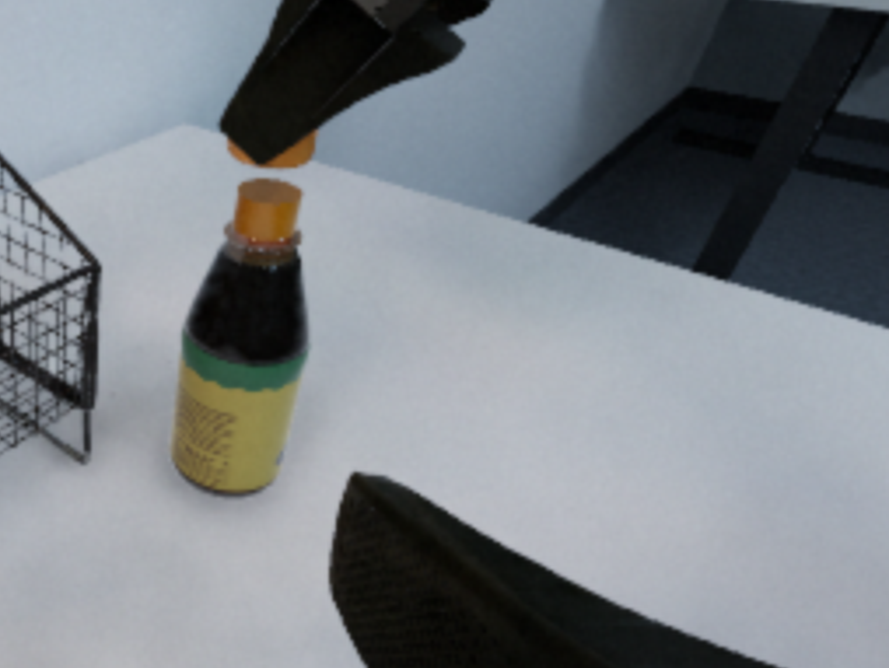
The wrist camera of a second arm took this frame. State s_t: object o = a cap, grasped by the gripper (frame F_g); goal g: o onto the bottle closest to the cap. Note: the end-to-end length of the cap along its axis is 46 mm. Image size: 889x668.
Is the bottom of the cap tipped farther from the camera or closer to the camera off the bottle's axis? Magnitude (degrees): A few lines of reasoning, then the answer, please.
If it were straight, the cap would be seen about 69° from end-on
It's seen about 67° from end-on
Its tail end leans 69 - 67 = 2° closer to the camera, so its bottom points farther from the camera
=> 2° farther
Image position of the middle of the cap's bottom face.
(269, 151)
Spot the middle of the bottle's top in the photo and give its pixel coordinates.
(270, 191)
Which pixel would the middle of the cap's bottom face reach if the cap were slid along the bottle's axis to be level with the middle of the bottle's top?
(260, 201)
